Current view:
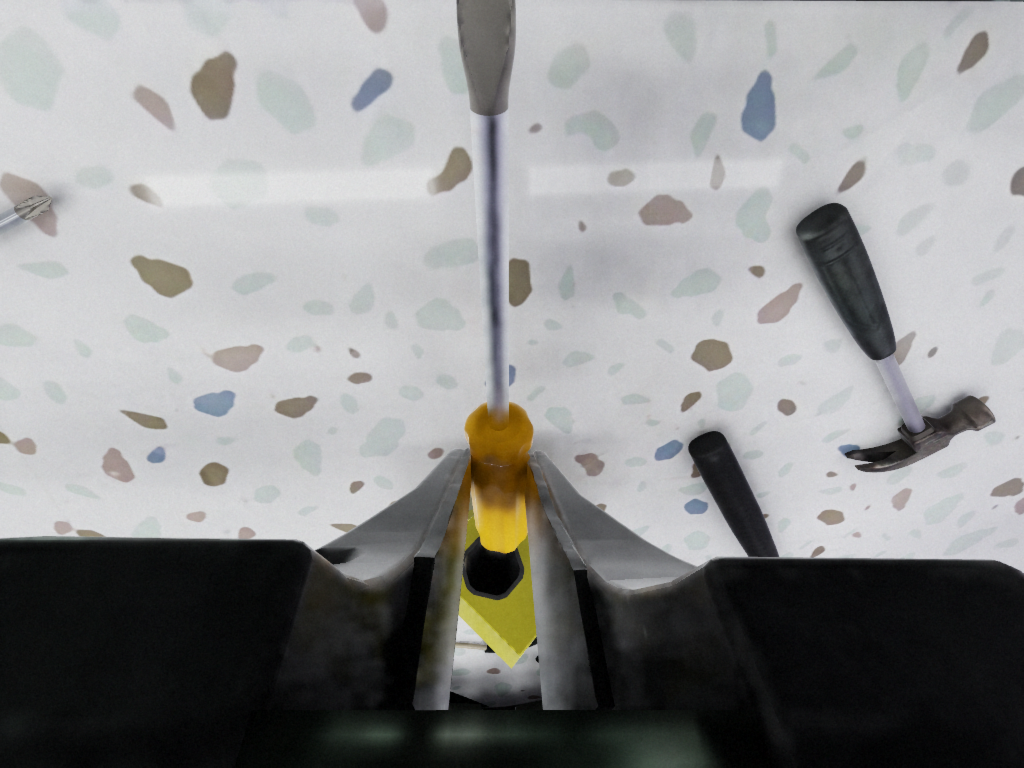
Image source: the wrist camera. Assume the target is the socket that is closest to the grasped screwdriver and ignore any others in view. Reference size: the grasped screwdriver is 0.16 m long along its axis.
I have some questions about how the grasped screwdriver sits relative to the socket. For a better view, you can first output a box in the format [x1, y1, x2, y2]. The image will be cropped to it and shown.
[390, 410, 610, 630]
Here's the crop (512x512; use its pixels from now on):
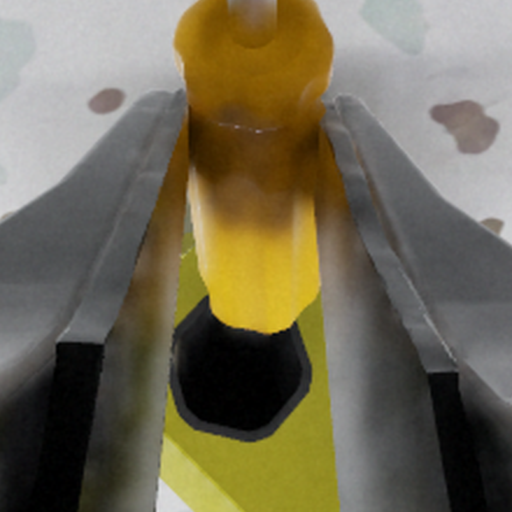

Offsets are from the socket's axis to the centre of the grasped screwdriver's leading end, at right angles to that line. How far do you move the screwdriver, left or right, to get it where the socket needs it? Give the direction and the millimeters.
2.0 mm left

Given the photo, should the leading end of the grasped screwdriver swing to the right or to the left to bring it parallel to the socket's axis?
left

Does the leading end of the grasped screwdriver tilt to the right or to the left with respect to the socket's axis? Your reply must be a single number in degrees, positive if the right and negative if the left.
4

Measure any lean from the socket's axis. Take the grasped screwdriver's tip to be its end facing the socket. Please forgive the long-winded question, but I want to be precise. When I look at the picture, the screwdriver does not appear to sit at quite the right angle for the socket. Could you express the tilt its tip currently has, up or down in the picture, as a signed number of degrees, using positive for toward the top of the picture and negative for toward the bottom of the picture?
-4°

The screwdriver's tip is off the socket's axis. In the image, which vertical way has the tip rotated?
Down

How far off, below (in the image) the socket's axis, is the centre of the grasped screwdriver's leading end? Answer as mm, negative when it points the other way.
-3.6

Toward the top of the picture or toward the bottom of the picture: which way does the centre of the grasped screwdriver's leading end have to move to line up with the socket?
down

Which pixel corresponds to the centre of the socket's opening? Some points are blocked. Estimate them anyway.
(237, 363)

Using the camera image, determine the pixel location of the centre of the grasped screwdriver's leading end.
(260, 279)

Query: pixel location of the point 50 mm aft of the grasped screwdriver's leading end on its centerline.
(256, 113)

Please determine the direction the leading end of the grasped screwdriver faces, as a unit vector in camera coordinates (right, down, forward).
[-0.01, 0.61, 0.79]

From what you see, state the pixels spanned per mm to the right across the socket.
5.9

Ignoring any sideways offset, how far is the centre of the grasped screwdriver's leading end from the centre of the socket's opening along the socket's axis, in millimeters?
Can't tell exactly when looking along the axis: roughly 18 to 41 mm. A look from the side would settle it.

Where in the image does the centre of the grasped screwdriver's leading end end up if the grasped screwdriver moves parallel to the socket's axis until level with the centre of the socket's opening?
(249, 342)
